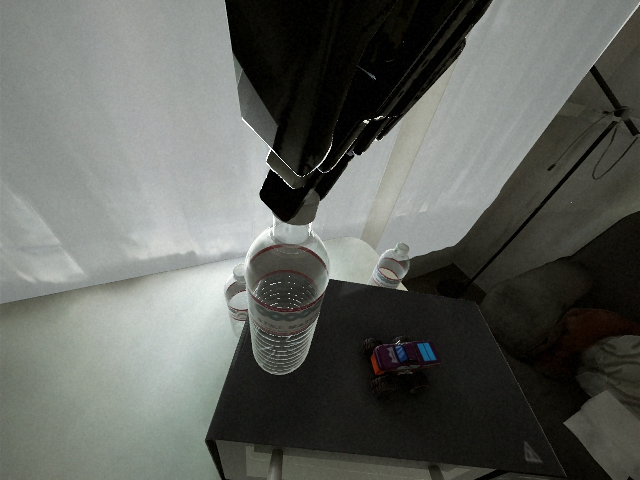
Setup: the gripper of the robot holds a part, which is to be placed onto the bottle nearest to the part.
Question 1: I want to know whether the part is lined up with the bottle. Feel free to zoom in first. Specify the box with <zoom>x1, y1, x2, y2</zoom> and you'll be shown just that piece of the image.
<zoom>240, 180, 340, 280</zoom>
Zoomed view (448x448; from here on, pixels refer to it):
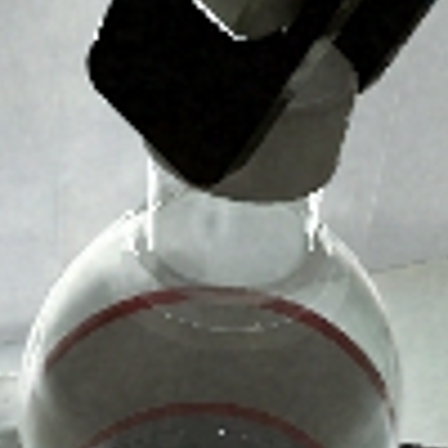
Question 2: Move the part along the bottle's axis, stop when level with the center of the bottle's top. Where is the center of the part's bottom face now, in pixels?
[231, 225]
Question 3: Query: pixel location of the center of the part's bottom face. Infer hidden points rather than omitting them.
[240, 138]
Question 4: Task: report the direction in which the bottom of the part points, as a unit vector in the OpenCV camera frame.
[-0.26, 0.72, 0.64]
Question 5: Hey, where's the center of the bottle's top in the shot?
[231, 229]
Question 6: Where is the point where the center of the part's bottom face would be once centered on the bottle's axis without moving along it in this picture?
[240, 142]
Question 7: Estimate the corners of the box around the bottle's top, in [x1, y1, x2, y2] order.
[131, 169, 328, 299]
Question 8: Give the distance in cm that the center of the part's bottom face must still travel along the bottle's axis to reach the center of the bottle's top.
1.6 cm
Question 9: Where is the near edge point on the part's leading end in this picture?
[234, 201]
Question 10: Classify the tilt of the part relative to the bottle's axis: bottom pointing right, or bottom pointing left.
Left
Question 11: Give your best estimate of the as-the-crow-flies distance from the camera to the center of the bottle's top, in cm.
14.7 cm
